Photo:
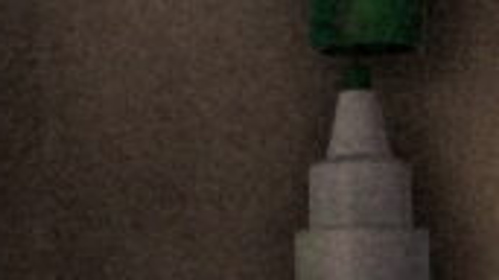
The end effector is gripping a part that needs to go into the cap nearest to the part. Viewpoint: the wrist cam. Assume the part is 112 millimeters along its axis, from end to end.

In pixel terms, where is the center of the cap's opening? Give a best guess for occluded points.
(368, 50)
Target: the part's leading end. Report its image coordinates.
(357, 66)
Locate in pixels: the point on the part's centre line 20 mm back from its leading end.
(360, 216)
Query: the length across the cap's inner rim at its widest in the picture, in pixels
97 px
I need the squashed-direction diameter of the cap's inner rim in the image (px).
13 px
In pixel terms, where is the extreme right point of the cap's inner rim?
(417, 48)
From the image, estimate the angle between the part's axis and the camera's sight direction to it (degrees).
77°
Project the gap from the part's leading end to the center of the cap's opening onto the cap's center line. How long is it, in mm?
2.6 mm
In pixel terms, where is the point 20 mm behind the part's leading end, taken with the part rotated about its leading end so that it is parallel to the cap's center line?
(361, 216)
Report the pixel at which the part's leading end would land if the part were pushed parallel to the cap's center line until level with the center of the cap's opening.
(356, 48)
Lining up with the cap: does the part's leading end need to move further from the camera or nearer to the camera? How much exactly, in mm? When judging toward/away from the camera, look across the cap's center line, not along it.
Unclear from this view: probably between 5.0 mm nearer and 9.0 mm further. I'd look again from closer, or from another side.
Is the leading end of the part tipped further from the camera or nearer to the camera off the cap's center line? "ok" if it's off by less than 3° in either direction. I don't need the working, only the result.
further
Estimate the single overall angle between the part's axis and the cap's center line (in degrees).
7°
